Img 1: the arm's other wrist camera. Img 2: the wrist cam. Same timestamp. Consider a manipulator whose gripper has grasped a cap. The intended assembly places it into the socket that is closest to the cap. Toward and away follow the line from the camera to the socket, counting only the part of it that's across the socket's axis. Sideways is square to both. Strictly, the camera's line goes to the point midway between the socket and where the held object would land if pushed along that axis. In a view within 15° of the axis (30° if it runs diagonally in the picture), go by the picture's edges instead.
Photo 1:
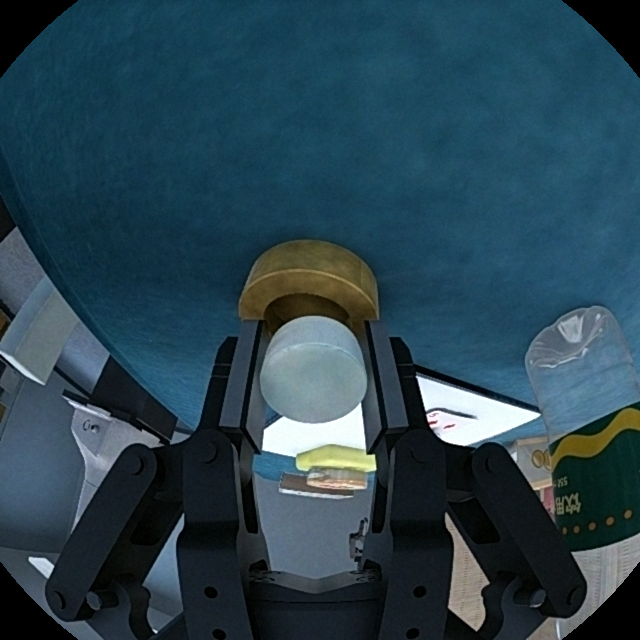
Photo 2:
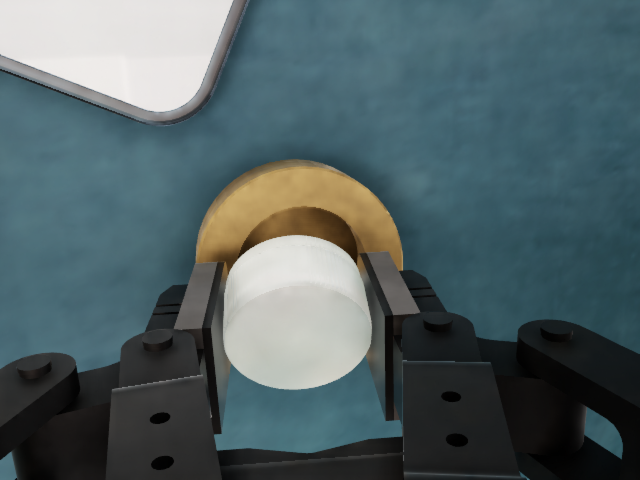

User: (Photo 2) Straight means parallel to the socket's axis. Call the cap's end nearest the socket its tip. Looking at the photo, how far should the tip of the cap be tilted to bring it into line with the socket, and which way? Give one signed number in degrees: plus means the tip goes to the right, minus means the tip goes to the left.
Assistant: -14.1°
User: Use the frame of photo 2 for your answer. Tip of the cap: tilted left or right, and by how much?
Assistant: Right by 14.1°
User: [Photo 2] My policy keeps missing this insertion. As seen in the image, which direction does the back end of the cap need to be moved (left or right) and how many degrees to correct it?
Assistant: Right, 14.1 degrees
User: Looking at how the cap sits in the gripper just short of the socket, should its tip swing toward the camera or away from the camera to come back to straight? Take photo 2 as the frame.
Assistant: Its tip should swing 20.5° away from the camera.
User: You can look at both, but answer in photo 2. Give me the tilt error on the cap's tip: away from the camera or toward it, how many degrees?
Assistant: Toward the camera, 20.5°
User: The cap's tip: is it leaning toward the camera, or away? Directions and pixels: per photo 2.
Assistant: toward
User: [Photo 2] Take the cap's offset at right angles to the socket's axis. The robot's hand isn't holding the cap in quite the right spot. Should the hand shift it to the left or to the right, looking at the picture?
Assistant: It should shift it to the right.
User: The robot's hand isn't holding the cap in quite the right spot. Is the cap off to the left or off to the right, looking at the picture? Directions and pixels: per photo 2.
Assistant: It's off to the left.
